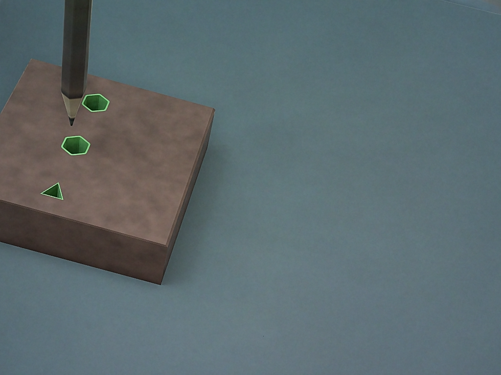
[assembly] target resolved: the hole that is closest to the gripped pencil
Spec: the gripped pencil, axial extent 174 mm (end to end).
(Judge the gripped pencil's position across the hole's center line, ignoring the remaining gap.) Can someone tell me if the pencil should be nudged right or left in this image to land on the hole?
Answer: It should be nudged right.

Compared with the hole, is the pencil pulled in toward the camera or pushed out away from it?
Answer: Pushed out

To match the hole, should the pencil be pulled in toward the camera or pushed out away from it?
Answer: Pulled in

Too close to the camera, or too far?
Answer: Too far.
